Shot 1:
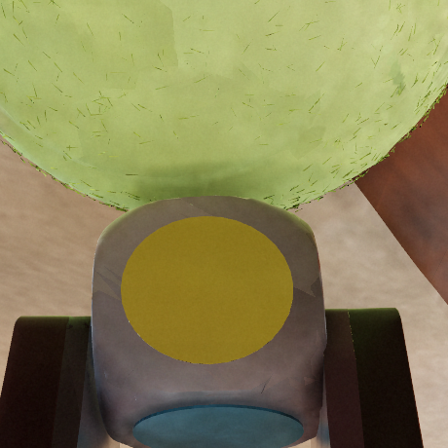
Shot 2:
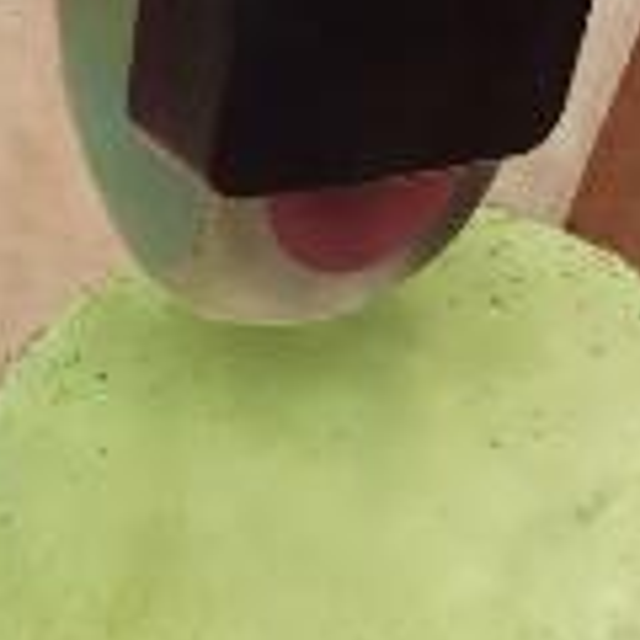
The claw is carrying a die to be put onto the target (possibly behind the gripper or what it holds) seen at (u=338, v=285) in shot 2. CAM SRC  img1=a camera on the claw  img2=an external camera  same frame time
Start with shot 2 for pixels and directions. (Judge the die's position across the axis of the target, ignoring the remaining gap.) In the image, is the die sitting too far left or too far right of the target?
Left
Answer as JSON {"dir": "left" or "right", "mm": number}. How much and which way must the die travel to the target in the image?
{"dir": "right", "mm": 3}
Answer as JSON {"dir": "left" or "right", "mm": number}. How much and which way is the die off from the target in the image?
{"dir": "left", "mm": 3}
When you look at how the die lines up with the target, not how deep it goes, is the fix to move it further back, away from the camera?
Yes
